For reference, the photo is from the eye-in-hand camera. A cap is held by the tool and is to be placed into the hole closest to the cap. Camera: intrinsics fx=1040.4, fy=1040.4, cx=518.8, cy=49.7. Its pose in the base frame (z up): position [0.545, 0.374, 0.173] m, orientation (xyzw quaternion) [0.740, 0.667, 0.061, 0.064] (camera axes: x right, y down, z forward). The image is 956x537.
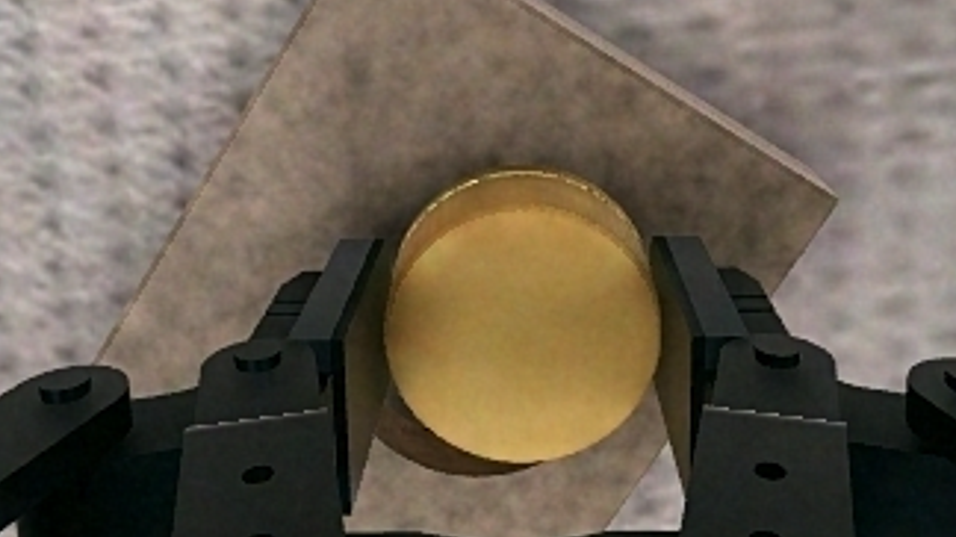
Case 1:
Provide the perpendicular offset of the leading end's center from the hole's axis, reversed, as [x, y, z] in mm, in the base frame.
[10.6, -8.2, 0.0]
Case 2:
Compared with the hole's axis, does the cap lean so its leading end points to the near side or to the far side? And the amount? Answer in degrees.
Near side, 1 degree
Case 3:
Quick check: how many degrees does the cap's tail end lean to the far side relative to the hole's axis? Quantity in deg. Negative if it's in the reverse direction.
+1
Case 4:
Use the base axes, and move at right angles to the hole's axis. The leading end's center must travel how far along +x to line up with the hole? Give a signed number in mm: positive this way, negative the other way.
+11
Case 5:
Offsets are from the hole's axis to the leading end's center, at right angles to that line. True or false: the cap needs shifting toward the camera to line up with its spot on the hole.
False
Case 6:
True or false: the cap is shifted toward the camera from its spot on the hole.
True
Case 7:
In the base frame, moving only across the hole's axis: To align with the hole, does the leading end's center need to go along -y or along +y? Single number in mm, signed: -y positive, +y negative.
+8
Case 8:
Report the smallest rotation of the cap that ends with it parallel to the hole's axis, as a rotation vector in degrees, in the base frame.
[0, -1, 0]
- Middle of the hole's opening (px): (477,347)
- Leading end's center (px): (521,287)
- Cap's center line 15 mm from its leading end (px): (523,330)
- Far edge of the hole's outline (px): (473,476)
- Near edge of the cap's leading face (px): (526,164)
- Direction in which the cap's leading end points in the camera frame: [-0.01, -0.19, 0.98]
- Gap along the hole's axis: 3 mm
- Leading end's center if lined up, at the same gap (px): (476,355)
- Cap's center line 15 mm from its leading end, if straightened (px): (522,329)
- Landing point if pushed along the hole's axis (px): (521,280)
